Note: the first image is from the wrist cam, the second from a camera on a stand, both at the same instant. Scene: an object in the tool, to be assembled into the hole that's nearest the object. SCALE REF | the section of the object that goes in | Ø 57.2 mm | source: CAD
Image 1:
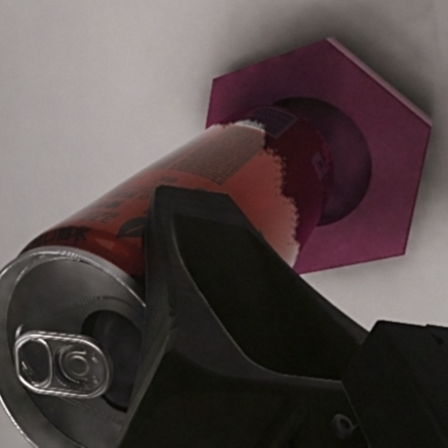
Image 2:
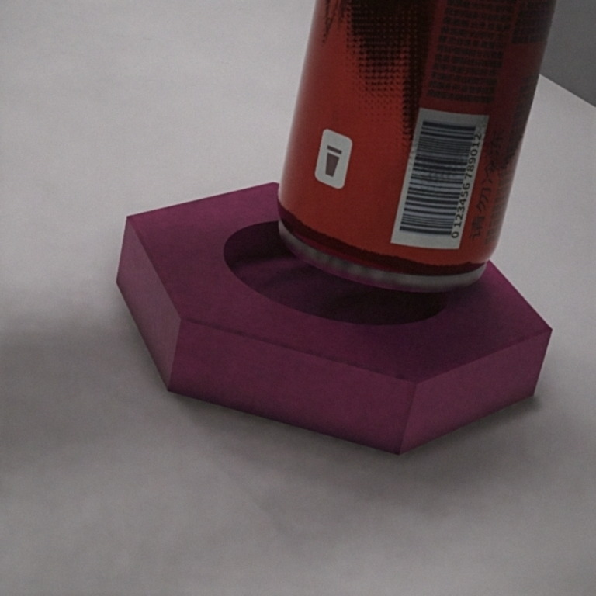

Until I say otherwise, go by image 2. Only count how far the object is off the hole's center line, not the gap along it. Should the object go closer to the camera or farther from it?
Closer

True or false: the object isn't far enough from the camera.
False

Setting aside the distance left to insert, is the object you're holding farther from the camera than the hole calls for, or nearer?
Farther

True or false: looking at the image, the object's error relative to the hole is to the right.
True

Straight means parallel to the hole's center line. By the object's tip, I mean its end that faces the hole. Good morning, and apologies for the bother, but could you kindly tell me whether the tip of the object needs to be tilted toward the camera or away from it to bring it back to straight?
Away

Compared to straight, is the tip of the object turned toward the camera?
Yes

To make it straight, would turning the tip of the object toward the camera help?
No
